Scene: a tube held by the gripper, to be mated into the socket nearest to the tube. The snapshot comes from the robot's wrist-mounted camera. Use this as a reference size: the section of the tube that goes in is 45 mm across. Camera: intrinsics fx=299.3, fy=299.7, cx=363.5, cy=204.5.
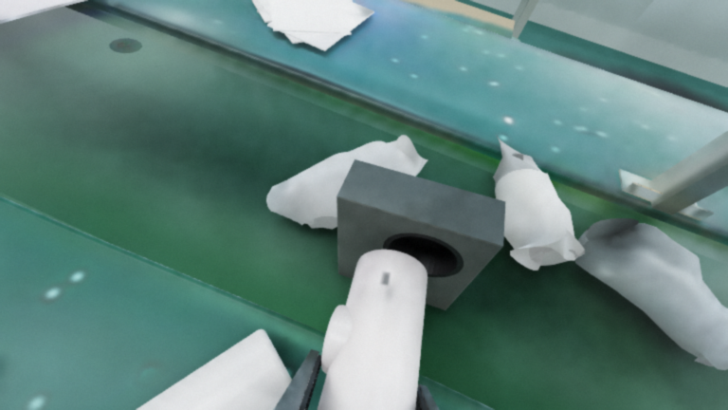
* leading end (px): (392, 267)
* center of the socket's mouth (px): (421, 256)
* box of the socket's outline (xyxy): [388, 236, 457, 274]
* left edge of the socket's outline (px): (388, 247)
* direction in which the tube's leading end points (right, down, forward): [0.22, -0.73, 0.65]
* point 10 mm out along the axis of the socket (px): (418, 270)
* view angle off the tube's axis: 60°
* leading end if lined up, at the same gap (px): (417, 275)
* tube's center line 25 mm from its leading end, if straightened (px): (381, 304)

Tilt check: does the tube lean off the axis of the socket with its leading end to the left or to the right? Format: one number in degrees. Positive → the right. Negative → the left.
-5

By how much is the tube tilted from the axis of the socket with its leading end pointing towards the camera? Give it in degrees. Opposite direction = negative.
-4

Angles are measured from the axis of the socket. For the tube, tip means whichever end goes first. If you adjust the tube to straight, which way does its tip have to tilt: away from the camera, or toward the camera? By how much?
Toward the camera, 4 degrees

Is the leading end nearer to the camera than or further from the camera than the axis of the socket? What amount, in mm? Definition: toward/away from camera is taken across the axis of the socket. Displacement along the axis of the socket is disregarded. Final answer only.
0.9 mm nearer

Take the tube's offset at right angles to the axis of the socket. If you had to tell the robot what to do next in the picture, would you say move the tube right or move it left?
I'd say move it right.

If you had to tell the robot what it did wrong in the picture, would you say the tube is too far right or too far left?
I'd say it's too far left.
